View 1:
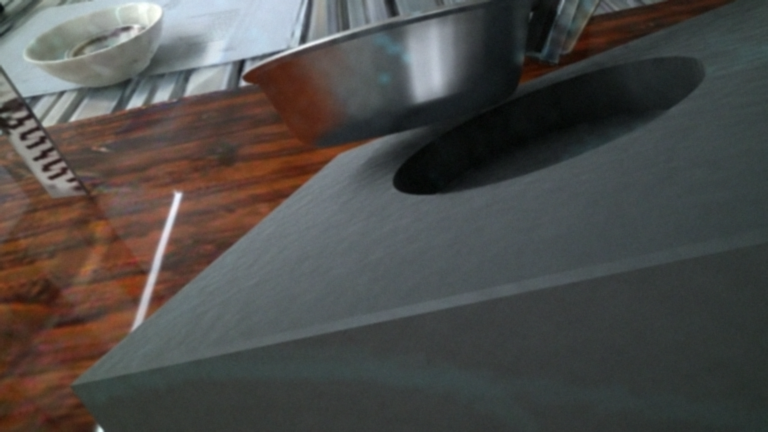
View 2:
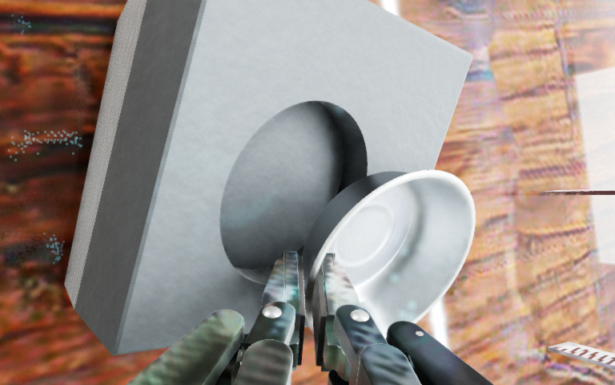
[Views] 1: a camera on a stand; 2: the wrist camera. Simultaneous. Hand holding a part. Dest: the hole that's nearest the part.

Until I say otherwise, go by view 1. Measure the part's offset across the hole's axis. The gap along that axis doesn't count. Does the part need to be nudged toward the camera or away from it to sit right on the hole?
Toward it
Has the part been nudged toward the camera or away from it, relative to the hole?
Away from it
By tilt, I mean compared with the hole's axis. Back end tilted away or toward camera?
away
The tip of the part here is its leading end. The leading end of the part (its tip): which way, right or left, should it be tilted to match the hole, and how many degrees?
Right, 10°
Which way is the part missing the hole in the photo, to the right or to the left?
It's missing it to the left.
